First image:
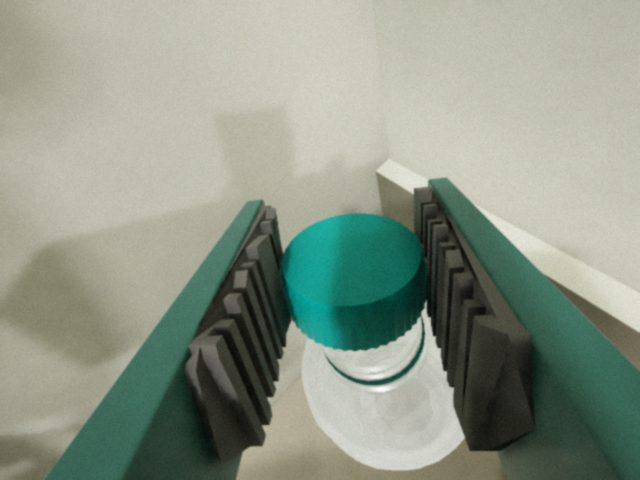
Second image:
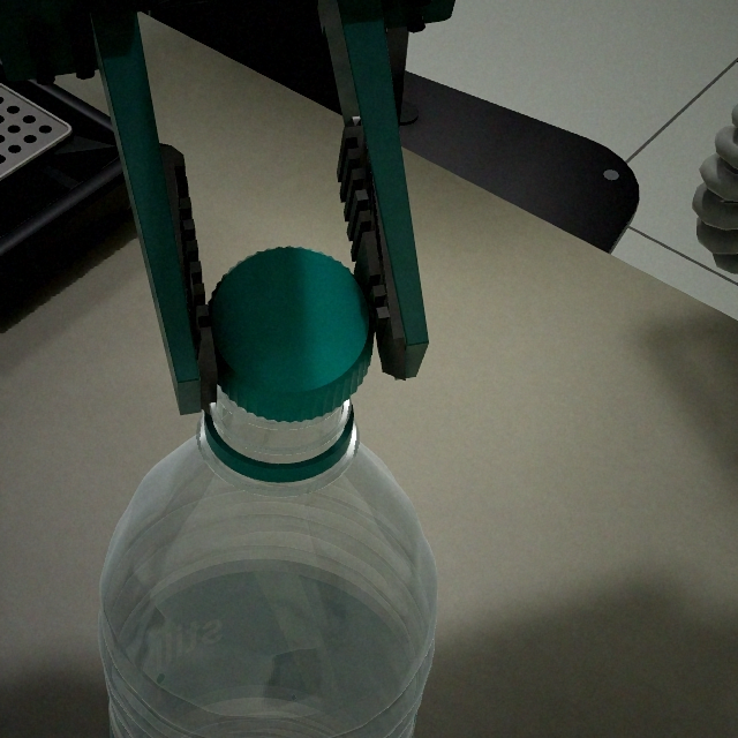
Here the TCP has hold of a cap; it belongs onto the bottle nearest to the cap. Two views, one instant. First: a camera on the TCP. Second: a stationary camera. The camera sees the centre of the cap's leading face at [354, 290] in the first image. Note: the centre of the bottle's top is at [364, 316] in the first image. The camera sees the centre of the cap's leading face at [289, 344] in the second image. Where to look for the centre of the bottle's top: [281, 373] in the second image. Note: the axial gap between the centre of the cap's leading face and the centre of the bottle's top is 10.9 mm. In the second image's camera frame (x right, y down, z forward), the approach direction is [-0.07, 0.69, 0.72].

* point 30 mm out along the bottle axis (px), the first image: [341, 265]
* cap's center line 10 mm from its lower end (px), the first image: [350, 259]
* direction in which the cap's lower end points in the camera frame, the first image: [0.16, 0.78, 0.61]
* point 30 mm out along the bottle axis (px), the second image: [287, 261]
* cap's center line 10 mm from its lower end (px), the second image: [290, 323]
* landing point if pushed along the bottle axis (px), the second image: [286, 383]
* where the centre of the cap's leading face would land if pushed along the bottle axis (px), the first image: [361, 306]

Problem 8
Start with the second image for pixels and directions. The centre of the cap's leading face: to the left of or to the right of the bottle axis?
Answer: right

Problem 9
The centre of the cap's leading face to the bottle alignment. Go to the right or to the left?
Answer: left

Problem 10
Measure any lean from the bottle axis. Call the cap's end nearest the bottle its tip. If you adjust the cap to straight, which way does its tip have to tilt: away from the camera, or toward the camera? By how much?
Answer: Toward the camera, 21.2 degrees

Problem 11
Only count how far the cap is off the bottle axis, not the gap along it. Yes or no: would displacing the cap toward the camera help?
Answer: No

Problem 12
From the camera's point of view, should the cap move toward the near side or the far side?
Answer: Toward the far side.

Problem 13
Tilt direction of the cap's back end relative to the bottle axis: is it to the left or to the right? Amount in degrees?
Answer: 0.4° left
